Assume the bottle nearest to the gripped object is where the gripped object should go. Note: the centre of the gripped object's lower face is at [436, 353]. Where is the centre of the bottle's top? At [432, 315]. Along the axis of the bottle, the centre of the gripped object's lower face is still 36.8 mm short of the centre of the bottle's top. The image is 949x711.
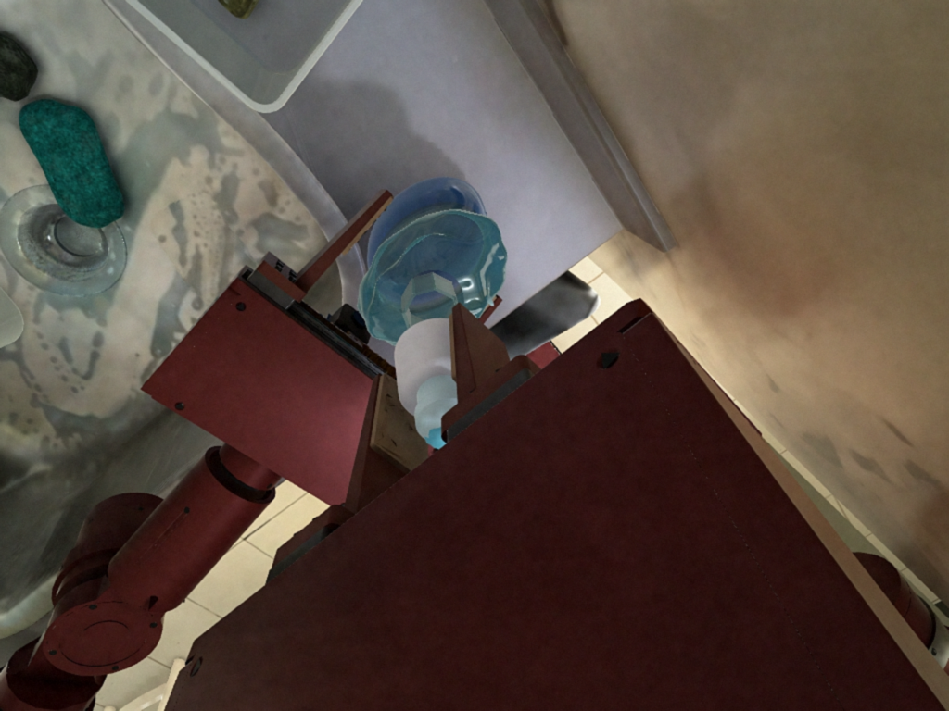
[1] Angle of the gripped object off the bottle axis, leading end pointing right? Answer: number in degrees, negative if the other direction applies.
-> -2
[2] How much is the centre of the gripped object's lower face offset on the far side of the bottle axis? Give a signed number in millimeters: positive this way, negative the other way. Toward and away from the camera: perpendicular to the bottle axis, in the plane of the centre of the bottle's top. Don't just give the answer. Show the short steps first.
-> Leading end at [436, 353], bottle at [432, 315]
Gap along the axis ≈ 36.8 mm
Pushed straight on, it lands at [431, 314]
Its miss has a component of 0.8 px towards the camera
Scale that way ≈ 2.17 px/mm
Offset = 0.8 / 2.17 = 0.4 mm
Answer: -0.4
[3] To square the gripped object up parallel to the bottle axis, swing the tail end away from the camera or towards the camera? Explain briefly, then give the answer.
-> If it were straight, the gripped object would be seen about 27° from end-on
It's seen about 39° from end-on
Its tail end leans 39 - 27 = 12° away from the camera, so its leading end points towards the camera
Answer: Towards
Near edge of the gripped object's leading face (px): [431, 318]
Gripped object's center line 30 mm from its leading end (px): [447, 409]
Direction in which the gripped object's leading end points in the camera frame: [-0.17, -0.62, 0.77]
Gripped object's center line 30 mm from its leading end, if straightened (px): [442, 394]
